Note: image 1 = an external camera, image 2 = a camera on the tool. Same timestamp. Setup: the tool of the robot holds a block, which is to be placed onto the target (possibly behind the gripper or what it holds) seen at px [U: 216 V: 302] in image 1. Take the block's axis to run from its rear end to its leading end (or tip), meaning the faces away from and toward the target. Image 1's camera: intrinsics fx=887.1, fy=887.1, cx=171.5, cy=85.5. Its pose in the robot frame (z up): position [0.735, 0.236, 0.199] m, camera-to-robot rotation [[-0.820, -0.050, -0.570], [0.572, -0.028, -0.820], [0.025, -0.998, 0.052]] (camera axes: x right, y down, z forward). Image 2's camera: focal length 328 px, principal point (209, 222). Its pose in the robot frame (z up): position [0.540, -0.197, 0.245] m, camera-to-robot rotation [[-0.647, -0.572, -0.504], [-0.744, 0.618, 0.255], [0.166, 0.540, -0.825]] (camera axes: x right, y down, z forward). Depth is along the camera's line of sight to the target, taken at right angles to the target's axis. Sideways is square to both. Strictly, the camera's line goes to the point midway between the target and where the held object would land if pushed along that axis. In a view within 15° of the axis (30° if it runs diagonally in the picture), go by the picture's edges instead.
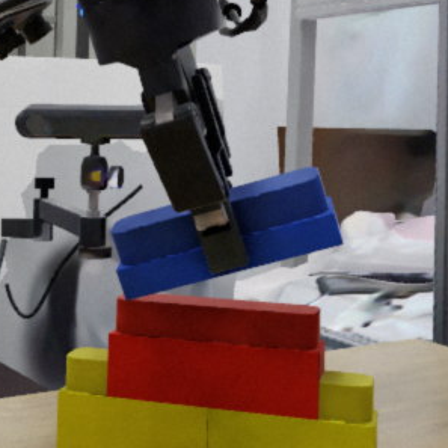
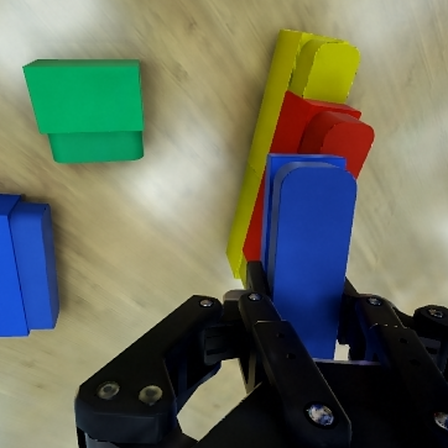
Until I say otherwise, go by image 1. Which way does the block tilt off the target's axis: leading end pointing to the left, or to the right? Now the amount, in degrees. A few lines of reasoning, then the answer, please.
Leading end at (233, 262)
10 mm back along its center line: (228, 246)
If it were straight, that would be at (233, 245)
The difference has a component of 5.4 px to the left
At about 1.74 px/mm, that's 5.4 / 1.74 = 3.1 mm
Its rear end leans asin(3.1 / 10) = 18° that way, so its leading end points to the right
Answer: 18° right
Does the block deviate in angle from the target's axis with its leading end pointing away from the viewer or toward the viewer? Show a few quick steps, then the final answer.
If it were straight, the block would be seen about 82° from end-on
It's seen about 70° from end-on
Its rear end leans 82 - 70 = 12° toward the viewer, so its leading end points away from the viewer
Answer: Away
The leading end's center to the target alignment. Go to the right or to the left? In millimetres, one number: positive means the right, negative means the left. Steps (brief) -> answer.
Leading end at (233, 262), target at (216, 302)
Gap along the axis ≈ 27.7 mm
Pushed straight on, it lands at (232, 311)
Its miss has a component of 15.8 px to the right
Scale that way ≈ 1.7 px/mm
Offset = 15.8 / 1.7 = 9.3 mm
Answer: -9.3
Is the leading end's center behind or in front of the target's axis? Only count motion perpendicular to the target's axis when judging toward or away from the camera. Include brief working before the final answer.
Image 1: leading end at (233, 262), target at (216, 302)
Image 2: leading end at (289, 276), target at (314, 226)
Let g be the gap along the axis, d the offset away from image 1's camera, and s the offset to the right in image 1
s ≈ 9.3 mm
In image 1 it looks 22.5 mm out along the axis: 0.98 g + 0.18 d = 22.5
In image 2 it looks -26.1 mm across the axis (right is positive): 0.8 d - 0.6 s = -26.1
Solving: g = 27.7 mm, d = -25.6 mm
Answer: In front
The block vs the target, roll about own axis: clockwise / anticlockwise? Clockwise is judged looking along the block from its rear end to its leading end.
Anticlockwise
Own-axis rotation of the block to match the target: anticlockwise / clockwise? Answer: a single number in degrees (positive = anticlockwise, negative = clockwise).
-8
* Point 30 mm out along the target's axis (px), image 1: (218, 252)
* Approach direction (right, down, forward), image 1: [-0.02, 1.00, -0.05]
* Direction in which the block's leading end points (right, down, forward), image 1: [0.30, 0.94, 0.14]
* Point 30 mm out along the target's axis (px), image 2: (340, 259)
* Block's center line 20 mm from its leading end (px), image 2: (296, 294)
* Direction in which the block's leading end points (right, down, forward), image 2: [0.07, -0.27, 0.96]
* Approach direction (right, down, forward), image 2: [-0.17, -0.54, 0.83]
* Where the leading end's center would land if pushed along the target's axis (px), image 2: (272, 245)
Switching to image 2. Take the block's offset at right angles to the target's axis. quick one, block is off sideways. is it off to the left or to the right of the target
to the left
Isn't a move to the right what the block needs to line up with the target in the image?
Yes
